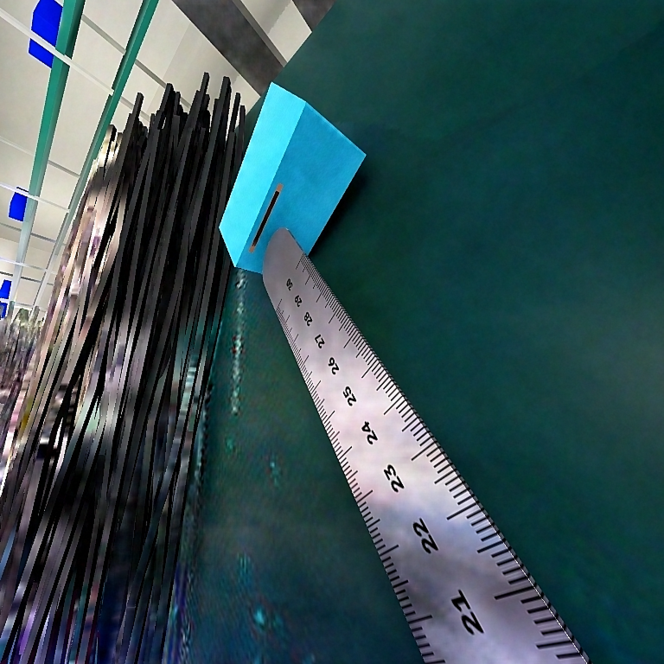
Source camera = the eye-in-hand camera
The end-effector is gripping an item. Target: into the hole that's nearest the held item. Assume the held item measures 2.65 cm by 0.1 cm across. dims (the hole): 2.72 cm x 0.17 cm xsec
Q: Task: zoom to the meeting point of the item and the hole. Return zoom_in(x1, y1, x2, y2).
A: zoom_in(160, 100, 460, 400)
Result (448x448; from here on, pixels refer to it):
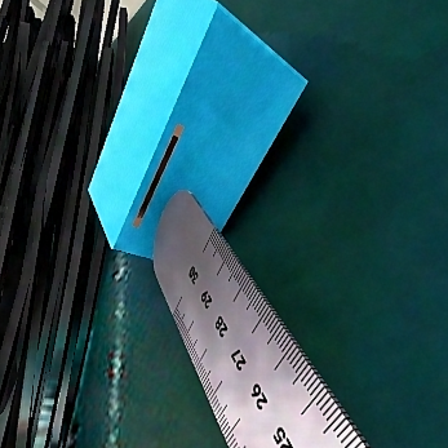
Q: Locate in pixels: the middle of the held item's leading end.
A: [162, 216]
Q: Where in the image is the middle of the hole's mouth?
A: [156, 179]
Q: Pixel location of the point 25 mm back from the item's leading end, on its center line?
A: [186, 260]
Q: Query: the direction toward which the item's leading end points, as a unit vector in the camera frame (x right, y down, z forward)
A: [-0.40, -0.67, 0.62]
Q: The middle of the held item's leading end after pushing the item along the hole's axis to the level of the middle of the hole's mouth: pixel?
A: [154, 202]
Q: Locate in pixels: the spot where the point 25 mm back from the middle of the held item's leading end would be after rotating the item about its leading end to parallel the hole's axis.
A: [190, 265]
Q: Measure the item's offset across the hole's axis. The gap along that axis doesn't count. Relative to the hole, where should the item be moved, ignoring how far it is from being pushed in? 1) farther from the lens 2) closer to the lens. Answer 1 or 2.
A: 2
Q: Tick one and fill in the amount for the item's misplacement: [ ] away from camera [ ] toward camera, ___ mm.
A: Away from camera, 6 mm
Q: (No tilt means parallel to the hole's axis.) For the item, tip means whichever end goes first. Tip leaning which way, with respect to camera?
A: Away from the camera.
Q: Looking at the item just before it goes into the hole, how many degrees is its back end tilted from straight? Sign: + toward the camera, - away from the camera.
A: +5°
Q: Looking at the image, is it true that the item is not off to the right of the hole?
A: Yes
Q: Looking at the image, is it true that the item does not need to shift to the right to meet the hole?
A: No
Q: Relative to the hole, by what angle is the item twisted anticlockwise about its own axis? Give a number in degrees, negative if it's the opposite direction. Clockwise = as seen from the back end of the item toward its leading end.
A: 3
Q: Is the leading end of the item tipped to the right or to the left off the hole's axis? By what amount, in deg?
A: 1° right
